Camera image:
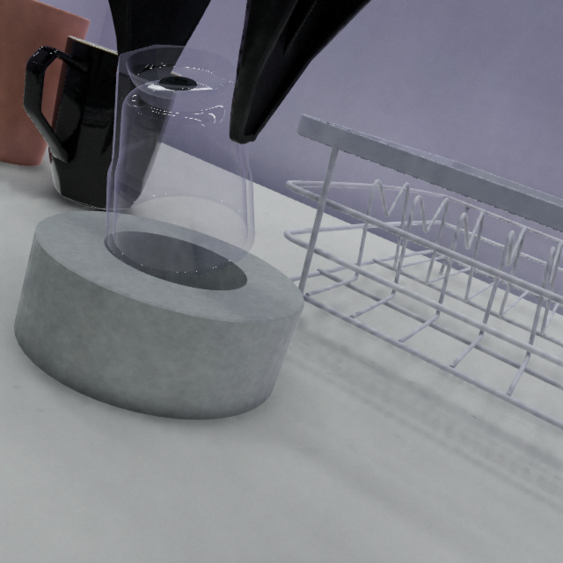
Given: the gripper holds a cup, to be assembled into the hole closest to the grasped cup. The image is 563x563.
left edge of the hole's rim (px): (105, 237)
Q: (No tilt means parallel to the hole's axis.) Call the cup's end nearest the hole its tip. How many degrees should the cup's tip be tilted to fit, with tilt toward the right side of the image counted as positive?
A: -14°
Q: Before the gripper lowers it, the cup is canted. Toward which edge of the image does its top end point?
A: Left
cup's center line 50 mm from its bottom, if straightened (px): (214, 118)
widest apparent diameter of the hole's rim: 149 px
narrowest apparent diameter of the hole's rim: 43 px
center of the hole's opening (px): (177, 258)
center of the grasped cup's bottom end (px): (181, 231)
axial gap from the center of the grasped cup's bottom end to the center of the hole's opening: 13.3 mm
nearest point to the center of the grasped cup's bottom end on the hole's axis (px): (186, 231)
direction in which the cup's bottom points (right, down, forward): [-0.10, 0.78, 0.62]
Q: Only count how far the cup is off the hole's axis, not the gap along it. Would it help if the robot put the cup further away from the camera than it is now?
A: Yes
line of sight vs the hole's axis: 73°
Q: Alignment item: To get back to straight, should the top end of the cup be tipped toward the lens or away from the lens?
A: The top end should be tipped 21° away from the lens.
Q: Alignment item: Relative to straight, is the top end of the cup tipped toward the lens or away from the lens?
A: The top end is tipped 21° toward the lens.
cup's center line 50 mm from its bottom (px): (181, 123)
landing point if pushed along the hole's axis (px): (173, 259)
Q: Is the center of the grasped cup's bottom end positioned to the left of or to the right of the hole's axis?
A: left
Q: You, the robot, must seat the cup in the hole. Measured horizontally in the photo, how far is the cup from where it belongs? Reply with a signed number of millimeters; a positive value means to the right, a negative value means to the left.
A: -1.9 mm
